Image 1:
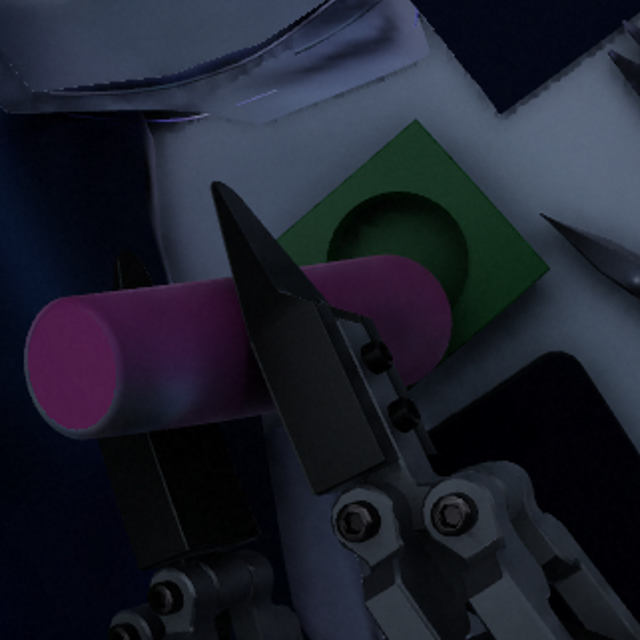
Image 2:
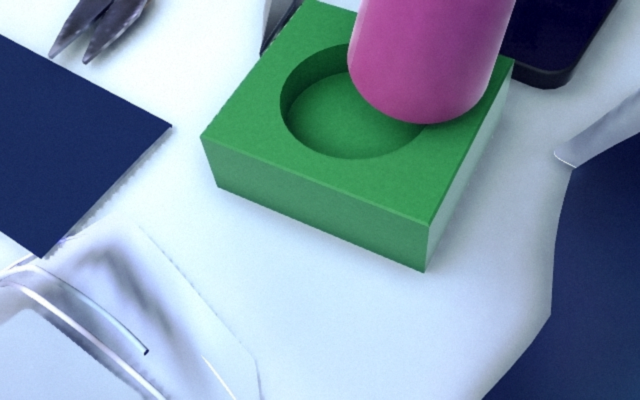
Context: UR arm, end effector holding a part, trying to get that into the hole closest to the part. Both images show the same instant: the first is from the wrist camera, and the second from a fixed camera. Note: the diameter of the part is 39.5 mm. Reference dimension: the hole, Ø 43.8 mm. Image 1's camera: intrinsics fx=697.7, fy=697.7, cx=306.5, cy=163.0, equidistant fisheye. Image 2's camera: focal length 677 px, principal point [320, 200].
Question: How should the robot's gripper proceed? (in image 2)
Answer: Swing the part's back end 7° left and 10° away from the camera, pivoting on its leading end. Move the part 17 mm left and 5 mm towards the camera. Then slide it straight in.
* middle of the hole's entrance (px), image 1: [397, 262]
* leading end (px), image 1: [385, 322]
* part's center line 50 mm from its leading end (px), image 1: [314, 335]
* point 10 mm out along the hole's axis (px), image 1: [393, 260]
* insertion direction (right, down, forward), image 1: [0.23, 0.20, 0.95]
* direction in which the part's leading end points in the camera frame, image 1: [0.42, 0.15, 0.89]
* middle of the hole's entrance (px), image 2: [356, 97]
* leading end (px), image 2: [419, 61]
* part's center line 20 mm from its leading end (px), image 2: [433, 13]
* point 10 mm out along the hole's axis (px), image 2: [355, 72]
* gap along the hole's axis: 9 mm
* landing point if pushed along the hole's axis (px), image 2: [417, 82]
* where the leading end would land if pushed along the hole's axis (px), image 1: [388, 321]
